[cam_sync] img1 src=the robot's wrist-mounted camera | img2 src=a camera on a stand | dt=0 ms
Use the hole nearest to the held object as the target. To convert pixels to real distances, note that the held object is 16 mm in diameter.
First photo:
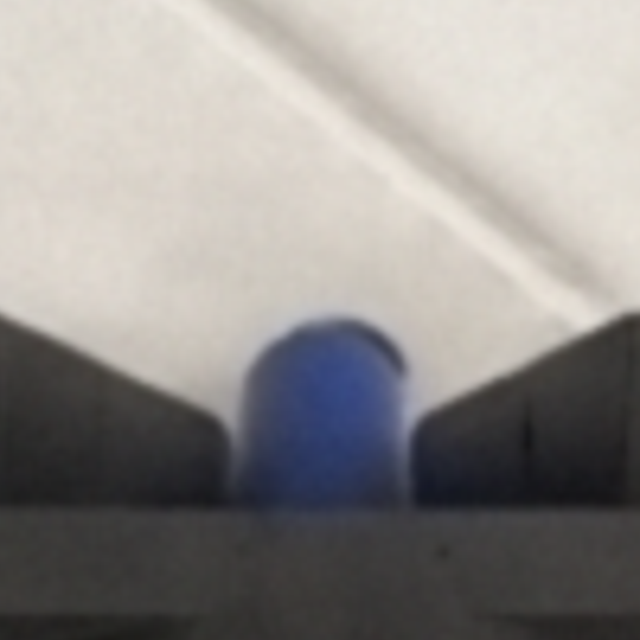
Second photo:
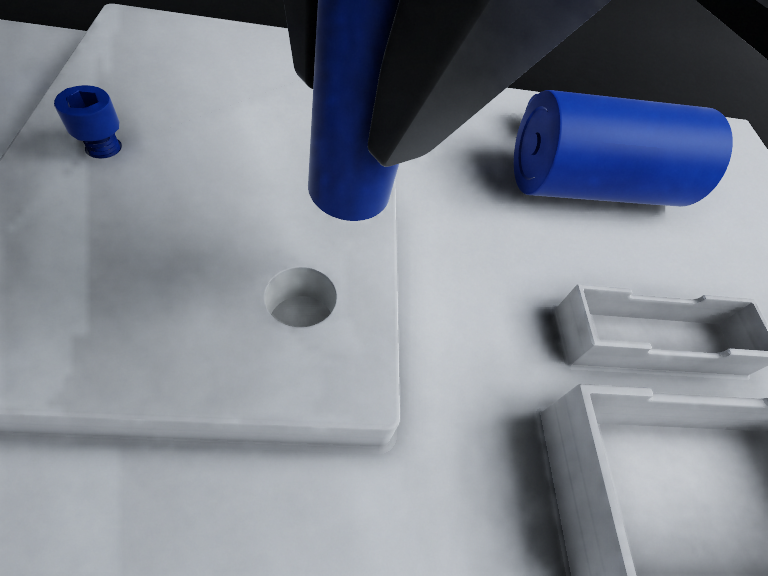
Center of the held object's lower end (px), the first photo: (321, 404)
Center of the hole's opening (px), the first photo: (335, 387)
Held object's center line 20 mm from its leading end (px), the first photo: (320, 496)
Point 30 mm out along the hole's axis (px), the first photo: (316, 506)
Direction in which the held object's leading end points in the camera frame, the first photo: [-0.04, -0.43, 0.90]
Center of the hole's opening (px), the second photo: (301, 295)
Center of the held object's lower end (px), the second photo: (349, 190)
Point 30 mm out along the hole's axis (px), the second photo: (299, 209)
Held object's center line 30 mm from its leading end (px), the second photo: (373, 44)
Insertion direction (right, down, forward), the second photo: [-0.14, 0.55, 0.83]
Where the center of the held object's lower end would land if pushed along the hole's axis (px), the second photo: (339, 276)
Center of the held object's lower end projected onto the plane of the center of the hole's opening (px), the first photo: (340, 296)
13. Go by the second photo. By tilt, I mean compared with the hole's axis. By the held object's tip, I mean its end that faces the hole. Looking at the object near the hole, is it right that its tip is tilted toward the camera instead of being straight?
No
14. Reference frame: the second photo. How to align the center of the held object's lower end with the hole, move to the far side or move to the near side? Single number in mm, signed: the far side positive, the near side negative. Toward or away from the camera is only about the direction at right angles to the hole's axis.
-6.1
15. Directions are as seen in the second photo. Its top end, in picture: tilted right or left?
right
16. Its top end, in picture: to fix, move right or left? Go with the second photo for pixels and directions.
left
